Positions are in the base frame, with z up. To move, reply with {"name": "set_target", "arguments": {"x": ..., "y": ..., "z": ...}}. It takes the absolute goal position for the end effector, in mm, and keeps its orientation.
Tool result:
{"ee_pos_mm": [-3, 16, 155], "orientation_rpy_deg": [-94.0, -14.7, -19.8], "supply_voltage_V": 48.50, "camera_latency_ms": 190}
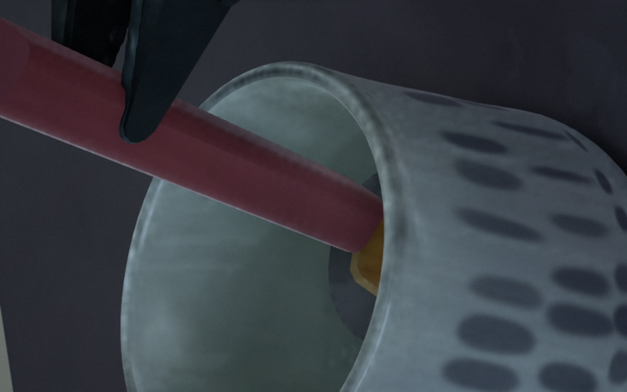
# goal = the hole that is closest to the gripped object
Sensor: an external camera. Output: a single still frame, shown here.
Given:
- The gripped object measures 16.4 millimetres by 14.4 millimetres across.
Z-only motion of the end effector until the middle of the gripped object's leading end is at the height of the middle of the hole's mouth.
{"name": "set_target", "arguments": {"x": -3, "y": 16, "z": 137}}
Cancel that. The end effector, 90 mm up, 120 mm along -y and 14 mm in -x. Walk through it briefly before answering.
Now at [-3, 16, 155]
Move by [-14, -120, 90]
x: -3 - 14 = -17
y: 16 - 120 = -104
z: 155 + 90 = 245
Final answer: {"name": "set_target", "arguments": {"x": -17, "y": -104, "z": 245}}
